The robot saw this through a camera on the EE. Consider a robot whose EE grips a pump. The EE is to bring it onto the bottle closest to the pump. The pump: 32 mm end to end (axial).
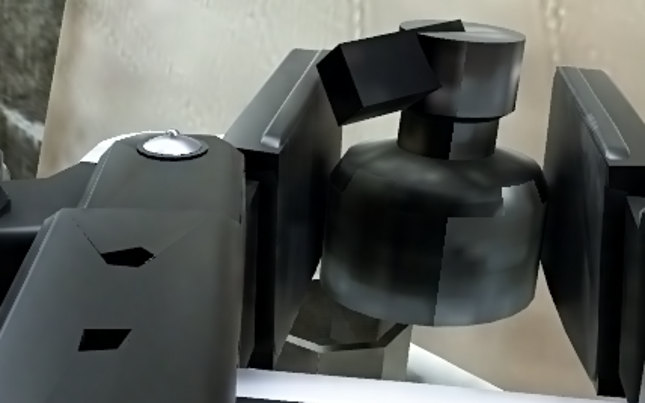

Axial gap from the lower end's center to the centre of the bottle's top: 5 mm
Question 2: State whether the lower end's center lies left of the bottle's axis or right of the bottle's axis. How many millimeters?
Right, 11 mm
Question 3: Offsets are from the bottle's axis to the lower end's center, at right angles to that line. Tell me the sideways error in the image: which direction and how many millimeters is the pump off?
Right, 11 mm
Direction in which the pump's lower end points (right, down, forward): [-0.13, 0.96, 0.24]
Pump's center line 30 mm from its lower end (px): (462, 32)
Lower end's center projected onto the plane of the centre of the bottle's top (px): (422, 320)
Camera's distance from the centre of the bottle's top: 13.1 cm
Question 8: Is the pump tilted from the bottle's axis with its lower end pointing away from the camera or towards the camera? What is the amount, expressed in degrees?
Towards, 5 degrees
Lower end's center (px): (427, 286)
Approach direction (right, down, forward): [-0.13, 0.94, 0.31]
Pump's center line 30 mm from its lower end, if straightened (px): (463, 37)
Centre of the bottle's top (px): (329, 309)
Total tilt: 5 degrees
